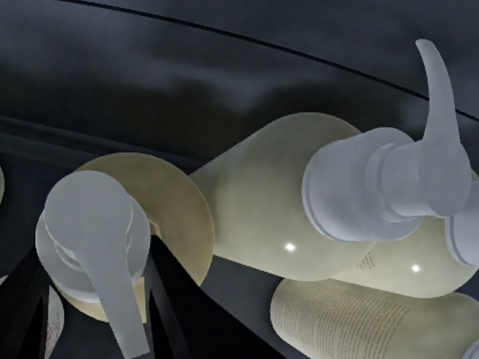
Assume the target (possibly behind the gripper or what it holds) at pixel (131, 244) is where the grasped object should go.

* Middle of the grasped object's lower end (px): (96, 253)
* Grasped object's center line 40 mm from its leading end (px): (87, 209)
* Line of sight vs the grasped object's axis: 13°
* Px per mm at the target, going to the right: 3.1
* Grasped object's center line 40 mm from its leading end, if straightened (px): (85, 269)

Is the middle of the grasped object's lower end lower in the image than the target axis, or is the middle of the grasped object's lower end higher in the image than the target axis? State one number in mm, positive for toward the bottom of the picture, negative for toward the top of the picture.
1.8

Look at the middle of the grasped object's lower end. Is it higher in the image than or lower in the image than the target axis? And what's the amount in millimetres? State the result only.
Lower, 1.8 mm

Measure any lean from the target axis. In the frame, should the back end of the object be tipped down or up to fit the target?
down

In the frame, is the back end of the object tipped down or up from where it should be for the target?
up
